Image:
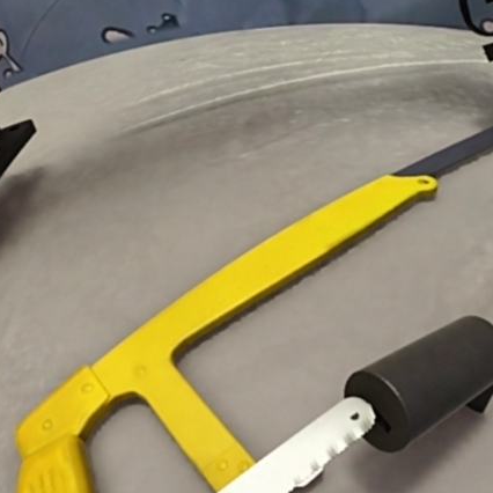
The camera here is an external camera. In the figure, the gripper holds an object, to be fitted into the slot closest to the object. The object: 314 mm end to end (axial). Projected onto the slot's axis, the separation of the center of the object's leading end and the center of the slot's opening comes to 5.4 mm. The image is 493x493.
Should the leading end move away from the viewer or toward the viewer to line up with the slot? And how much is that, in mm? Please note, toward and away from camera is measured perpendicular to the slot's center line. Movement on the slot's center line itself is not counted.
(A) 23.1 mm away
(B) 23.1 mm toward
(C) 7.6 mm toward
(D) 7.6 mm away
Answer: D
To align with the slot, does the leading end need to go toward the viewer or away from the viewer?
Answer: away
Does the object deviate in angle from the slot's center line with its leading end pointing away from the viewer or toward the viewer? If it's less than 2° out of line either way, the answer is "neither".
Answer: toward
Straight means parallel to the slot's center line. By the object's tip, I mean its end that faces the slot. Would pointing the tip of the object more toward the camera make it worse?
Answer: Yes
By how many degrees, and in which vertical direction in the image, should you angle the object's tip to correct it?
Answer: 5° down
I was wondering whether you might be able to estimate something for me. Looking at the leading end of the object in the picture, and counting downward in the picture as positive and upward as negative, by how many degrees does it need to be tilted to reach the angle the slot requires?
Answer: +5°
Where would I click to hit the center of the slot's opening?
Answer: [374, 413]
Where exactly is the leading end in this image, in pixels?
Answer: [370, 405]
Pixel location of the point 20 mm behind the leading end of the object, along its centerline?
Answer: [315, 445]
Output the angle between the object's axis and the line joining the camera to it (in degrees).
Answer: 68
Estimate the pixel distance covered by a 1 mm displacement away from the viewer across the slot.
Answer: 1.9
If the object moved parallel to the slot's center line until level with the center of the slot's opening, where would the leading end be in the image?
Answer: [382, 397]
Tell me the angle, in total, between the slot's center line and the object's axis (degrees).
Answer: 15
